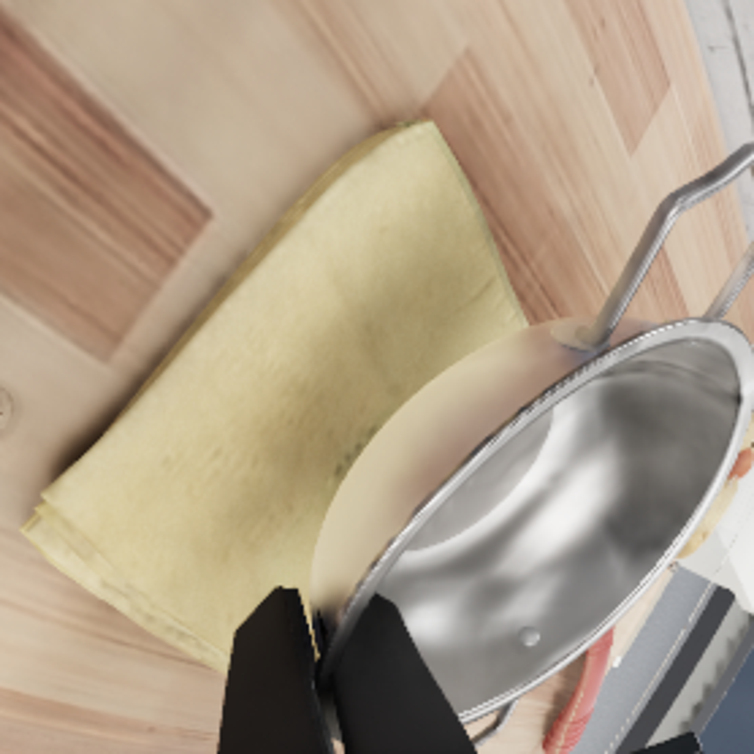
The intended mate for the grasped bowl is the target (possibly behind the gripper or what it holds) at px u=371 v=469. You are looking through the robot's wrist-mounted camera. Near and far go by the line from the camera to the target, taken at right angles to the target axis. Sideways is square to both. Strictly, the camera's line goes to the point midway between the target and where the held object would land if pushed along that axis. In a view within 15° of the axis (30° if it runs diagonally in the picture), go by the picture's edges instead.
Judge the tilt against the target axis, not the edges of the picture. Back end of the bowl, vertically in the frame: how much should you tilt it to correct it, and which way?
15°, up
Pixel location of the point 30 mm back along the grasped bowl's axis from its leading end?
(564, 567)
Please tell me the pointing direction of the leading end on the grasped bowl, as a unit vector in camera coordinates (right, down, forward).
[-0.53, -0.47, 0.71]
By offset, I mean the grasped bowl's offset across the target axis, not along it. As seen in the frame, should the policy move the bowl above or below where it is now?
Below
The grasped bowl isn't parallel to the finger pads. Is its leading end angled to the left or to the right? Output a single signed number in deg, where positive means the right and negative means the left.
-21
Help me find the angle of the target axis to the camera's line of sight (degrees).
53°
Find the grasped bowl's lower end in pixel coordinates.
(461, 462)
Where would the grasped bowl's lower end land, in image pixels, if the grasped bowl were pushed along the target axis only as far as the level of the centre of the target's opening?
(397, 427)
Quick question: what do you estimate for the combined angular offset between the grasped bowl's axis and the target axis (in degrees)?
15°
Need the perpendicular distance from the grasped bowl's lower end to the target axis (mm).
10.2 mm
